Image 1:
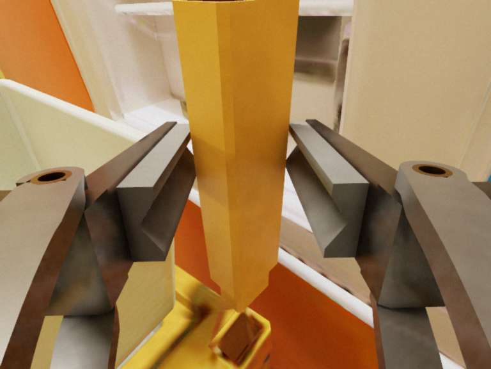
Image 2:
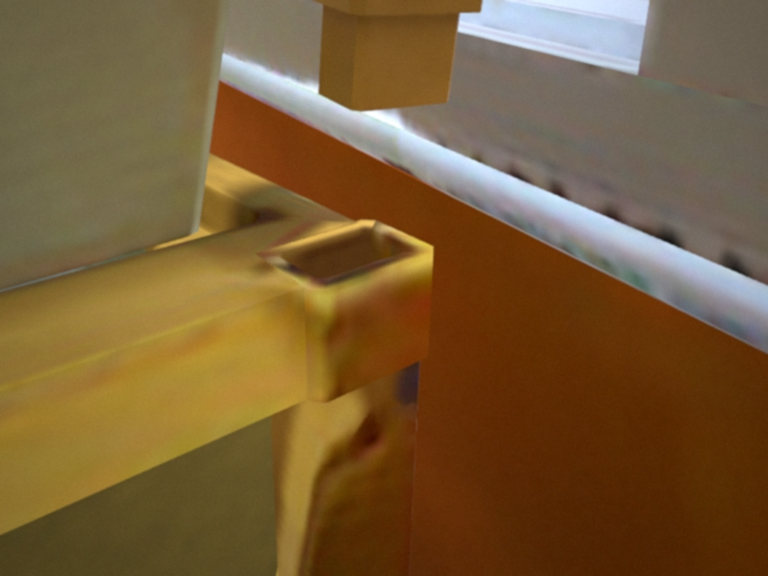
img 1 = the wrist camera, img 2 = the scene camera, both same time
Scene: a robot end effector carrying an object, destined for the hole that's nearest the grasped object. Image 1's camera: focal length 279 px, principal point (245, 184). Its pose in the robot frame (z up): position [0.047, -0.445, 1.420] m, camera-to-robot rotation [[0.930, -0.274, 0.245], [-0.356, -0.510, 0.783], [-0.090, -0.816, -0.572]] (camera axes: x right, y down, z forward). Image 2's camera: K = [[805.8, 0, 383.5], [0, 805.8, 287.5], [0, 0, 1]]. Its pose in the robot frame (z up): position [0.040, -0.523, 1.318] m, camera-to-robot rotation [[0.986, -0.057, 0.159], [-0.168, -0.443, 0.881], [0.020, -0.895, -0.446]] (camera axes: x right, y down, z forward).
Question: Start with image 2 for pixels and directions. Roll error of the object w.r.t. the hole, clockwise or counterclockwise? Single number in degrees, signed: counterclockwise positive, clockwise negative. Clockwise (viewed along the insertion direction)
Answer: -5.3
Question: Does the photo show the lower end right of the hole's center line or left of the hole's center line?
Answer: right
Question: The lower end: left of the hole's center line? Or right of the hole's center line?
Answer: right
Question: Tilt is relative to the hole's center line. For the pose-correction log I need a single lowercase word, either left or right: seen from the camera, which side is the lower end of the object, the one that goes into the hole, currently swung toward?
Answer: left
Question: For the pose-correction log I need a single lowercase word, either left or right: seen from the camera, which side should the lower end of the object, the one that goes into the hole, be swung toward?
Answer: right
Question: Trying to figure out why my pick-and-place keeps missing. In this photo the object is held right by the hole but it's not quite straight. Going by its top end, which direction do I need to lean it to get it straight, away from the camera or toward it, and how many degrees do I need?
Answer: Away from the camera, 1.7°
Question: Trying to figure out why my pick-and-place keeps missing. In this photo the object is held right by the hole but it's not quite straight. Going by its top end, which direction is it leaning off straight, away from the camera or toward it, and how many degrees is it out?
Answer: Toward the camera, 1.7°
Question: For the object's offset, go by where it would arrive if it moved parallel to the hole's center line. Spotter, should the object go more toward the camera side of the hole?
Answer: Yes
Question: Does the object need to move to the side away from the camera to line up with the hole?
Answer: No
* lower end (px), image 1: (245, 289)
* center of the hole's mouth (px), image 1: (239, 335)
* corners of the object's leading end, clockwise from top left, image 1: (219, 296), (250, 268), (270, 283), (239, 314)
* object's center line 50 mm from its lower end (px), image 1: (243, 227)
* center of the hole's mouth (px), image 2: (345, 251)
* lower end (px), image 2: (384, 97)
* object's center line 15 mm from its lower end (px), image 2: (390, 26)
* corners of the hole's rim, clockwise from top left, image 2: (274, 254), (366, 226), (414, 249), (319, 280)
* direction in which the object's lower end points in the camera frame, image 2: [-0.09, 0.88, 0.47]
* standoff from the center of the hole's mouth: 33.9 mm
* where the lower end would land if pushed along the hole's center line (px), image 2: (381, 240)
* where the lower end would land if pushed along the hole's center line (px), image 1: (249, 321)
